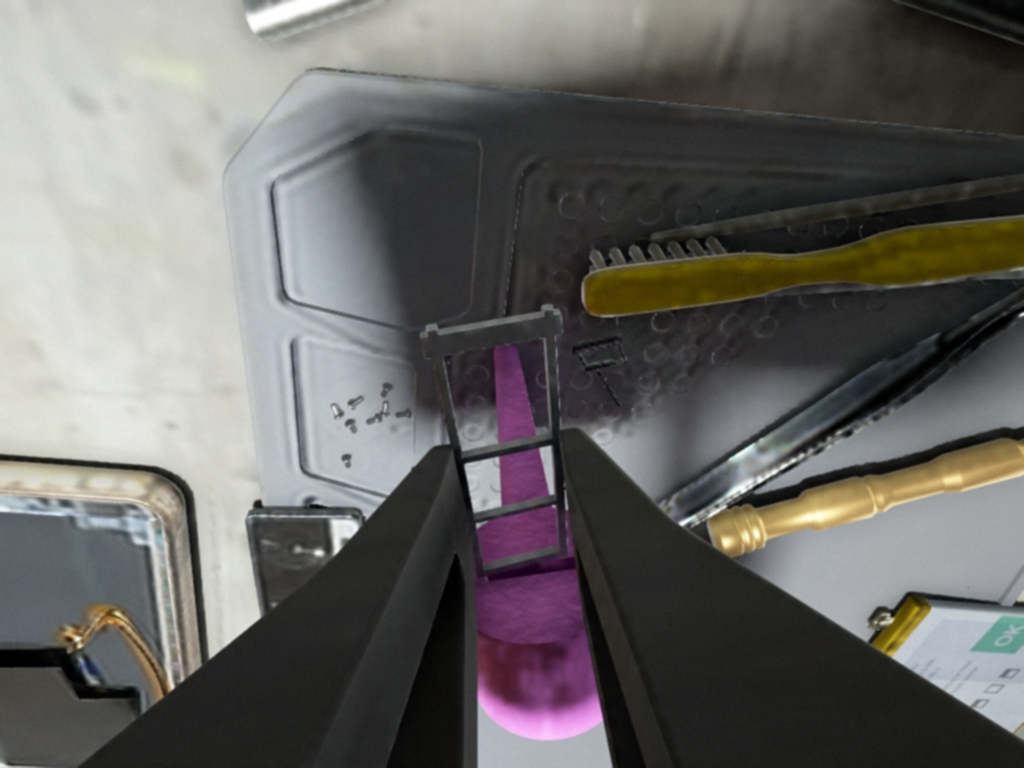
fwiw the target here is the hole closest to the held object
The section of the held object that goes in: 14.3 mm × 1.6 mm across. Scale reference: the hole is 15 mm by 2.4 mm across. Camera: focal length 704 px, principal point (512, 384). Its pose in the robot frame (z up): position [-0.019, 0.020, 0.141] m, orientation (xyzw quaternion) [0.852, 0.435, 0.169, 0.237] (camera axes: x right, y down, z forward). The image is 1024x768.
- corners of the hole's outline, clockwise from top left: (485, 569), (583, 555), (585, 567), (486, 581)
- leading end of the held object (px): (522, 566)
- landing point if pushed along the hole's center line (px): (523, 571)
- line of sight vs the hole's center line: 41°

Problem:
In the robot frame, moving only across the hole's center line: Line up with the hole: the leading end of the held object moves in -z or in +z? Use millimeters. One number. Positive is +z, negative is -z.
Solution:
-0.2

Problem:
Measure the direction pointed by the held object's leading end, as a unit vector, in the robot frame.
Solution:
[0.88, -0.48, 0.01]
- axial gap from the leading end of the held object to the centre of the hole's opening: 1.1 mm

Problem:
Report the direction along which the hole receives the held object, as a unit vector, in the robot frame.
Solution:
[0.89, -0.46, 0.00]
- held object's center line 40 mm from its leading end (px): (490, 334)

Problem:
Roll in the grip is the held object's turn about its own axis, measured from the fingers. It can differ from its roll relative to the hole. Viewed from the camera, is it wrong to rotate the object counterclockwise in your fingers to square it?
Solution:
Yes

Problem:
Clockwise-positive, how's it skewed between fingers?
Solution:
-7°

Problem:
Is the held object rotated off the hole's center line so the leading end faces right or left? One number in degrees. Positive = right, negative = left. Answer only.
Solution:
-1
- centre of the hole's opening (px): (535, 568)
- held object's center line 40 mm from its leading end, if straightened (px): (484, 336)

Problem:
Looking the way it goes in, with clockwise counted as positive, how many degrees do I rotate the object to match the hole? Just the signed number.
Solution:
+5

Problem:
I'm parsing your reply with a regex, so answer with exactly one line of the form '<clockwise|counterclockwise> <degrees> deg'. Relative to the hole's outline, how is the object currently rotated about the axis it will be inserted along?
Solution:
counterclockwise 5 deg
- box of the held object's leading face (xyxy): [475, 553, 570, 580]
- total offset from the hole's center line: 1.8 mm
